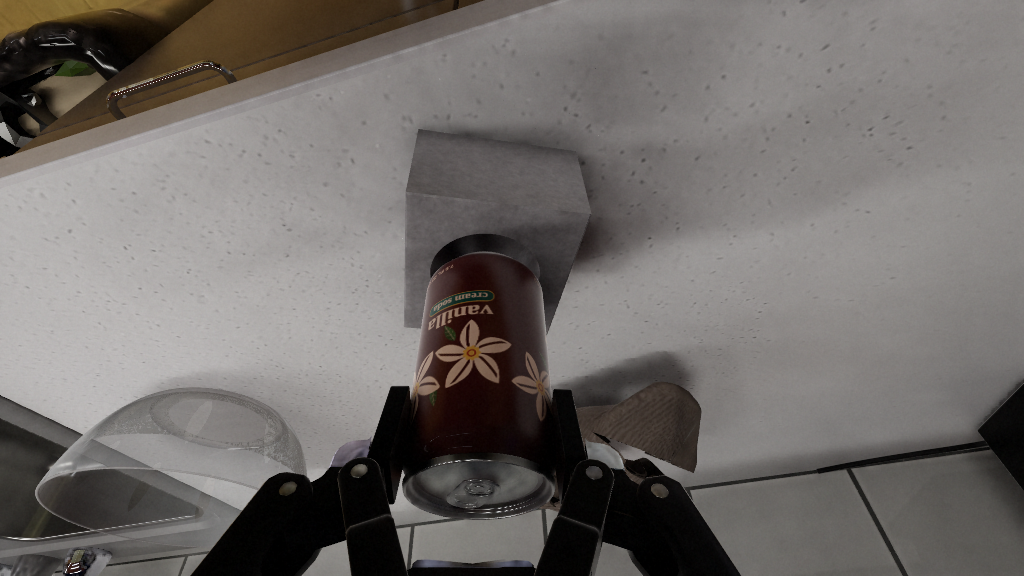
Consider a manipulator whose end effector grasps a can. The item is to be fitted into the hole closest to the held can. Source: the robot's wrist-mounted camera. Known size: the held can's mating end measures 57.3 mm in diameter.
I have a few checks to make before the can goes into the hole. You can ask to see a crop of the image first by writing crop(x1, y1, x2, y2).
crop(250, 76, 750, 576)
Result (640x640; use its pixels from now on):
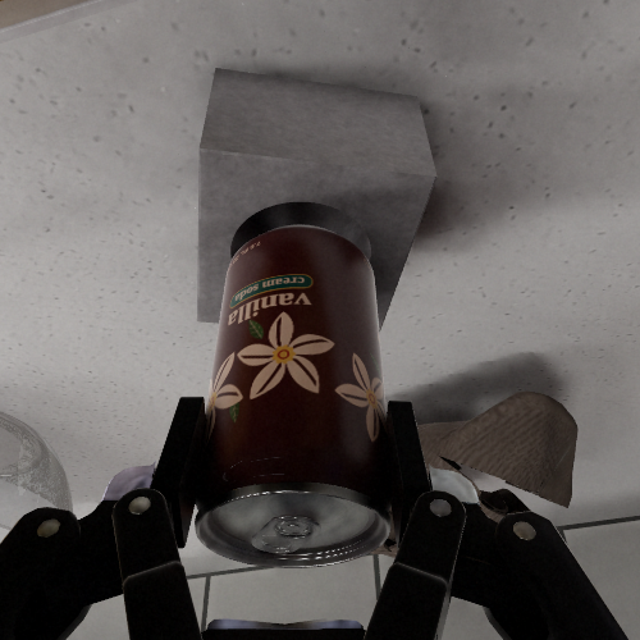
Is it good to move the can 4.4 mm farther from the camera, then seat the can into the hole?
Yes. It's already straight, so go ahead.
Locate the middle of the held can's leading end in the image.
(301, 267)
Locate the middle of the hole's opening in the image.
(301, 255)
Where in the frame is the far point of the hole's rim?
(301, 301)
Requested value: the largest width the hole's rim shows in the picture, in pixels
140
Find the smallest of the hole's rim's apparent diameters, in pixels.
99
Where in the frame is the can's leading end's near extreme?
(301, 222)
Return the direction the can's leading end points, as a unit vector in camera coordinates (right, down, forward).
[-0.02, -0.71, 0.70]
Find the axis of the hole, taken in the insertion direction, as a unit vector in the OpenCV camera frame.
[-0.04, -0.73, 0.69]
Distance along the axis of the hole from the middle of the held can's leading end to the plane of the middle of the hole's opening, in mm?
11.2 mm
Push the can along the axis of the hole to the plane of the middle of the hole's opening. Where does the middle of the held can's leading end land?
(301, 247)
